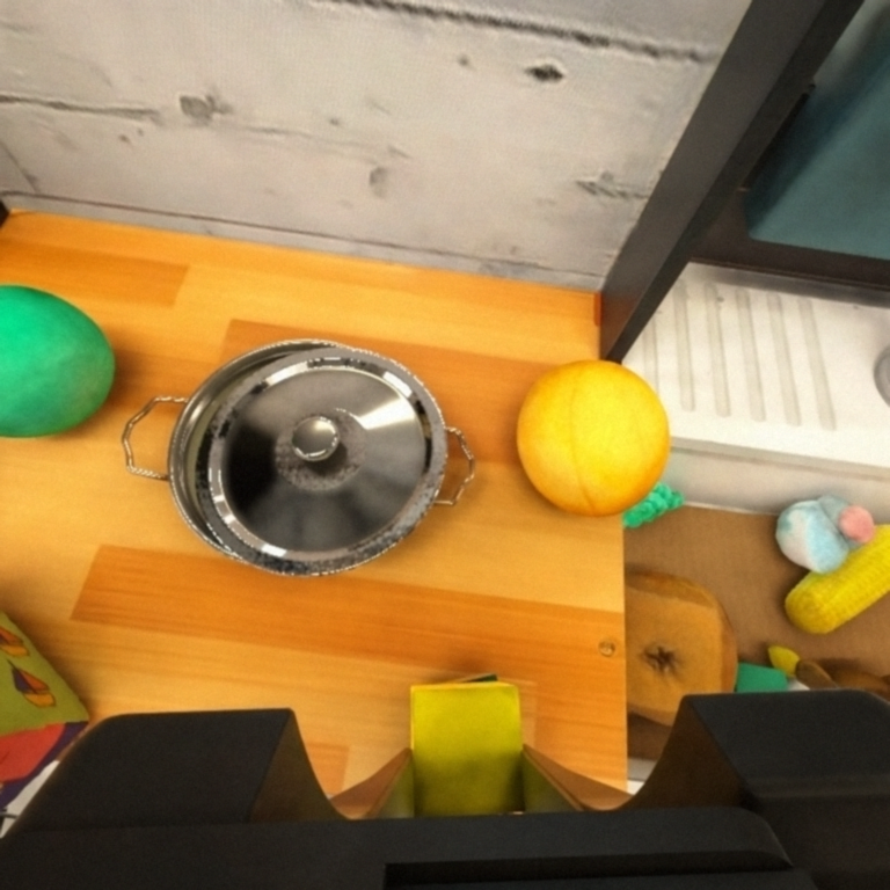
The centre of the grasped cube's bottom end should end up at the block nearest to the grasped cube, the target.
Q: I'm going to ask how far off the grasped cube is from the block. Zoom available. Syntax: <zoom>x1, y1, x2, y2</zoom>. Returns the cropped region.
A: <zoom>360, 650, 600, 890</zoom>
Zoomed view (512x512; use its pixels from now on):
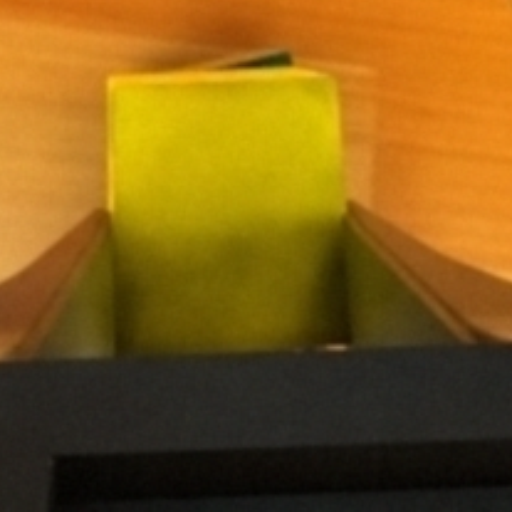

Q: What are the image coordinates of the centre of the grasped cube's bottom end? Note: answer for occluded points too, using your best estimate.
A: (208, 180)

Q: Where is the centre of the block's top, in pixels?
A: (223, 172)

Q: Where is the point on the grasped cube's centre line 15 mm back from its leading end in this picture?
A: (219, 196)

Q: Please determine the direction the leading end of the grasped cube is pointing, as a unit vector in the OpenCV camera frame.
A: [-0.08, 0.39, 0.92]

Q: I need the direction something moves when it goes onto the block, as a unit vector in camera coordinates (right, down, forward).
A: [-0.07, 0.40, 0.92]

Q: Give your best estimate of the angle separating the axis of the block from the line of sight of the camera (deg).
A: 9

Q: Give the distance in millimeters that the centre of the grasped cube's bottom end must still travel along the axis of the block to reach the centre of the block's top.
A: Hard to tell from nearly end-on: about 0 to 10 mm. A look from the side would settle it.

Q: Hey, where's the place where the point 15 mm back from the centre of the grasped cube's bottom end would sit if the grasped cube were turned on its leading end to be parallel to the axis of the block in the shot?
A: (217, 195)

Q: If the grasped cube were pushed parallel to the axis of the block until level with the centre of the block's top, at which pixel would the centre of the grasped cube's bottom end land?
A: (204, 175)

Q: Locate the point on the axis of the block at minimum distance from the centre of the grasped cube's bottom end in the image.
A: (227, 177)

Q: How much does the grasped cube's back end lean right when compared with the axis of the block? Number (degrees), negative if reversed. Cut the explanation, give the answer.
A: 1

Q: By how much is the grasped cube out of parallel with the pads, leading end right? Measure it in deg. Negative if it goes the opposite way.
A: -5

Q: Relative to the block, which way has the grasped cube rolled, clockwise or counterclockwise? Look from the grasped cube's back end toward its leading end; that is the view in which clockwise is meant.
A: Clockwise

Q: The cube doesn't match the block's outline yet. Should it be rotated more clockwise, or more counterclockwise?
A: It should be rotated more counterclockwise.

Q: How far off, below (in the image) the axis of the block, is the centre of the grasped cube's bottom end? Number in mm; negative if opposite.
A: 0.4
